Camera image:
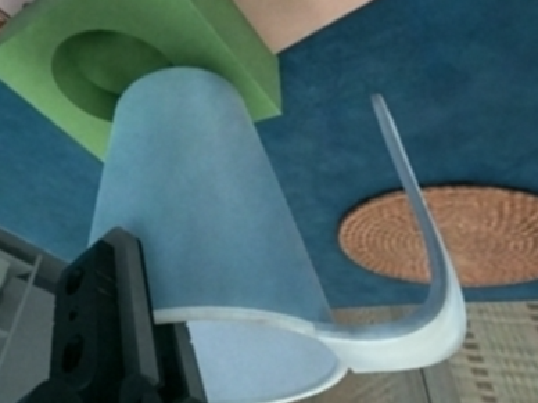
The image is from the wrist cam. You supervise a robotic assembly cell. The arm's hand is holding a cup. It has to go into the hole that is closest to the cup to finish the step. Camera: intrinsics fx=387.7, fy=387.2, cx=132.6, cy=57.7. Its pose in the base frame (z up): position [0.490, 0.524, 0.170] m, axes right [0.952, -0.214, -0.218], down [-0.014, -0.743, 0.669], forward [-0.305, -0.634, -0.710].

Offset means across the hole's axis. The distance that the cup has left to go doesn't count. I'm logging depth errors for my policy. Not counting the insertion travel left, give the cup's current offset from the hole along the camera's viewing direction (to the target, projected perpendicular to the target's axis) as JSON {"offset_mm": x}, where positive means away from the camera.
{"offset_mm": 2.3}
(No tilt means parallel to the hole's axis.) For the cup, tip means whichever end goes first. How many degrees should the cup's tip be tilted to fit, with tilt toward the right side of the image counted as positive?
10°
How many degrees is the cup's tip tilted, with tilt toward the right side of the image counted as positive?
-10°
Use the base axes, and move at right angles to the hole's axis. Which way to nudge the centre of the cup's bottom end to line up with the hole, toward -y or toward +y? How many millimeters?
+y, 14.5 mm
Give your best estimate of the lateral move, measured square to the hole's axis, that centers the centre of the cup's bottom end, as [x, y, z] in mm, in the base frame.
[-31.7, 14.5, 0.0]
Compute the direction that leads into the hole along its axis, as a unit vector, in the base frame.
[0.00, 0.00, -1.00]
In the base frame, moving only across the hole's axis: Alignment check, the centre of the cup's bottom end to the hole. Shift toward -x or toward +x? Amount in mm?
-x, 31.7 mm
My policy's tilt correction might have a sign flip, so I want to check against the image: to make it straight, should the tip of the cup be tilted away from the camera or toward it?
The tip should be tilted toward the camera.
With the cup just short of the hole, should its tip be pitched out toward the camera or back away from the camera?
Out toward the camera
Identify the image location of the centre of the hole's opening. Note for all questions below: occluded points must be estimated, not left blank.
(115, 82)
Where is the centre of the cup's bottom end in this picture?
(179, 113)
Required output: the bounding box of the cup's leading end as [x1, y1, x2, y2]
[117, 65, 241, 154]
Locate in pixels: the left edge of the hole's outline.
(51, 65)
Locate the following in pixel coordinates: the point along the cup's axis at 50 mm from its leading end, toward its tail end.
(187, 204)
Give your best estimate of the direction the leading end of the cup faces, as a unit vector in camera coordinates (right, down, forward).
[0.03, -0.59, 0.81]
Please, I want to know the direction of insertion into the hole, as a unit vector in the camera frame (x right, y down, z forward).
[0.22, -0.67, 0.71]
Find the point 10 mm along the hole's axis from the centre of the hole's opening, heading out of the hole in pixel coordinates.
(109, 97)
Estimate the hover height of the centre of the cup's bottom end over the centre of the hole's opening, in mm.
7.1 mm
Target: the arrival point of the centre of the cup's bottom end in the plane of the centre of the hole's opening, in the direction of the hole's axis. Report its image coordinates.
(180, 103)
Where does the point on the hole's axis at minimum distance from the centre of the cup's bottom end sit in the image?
(111, 92)
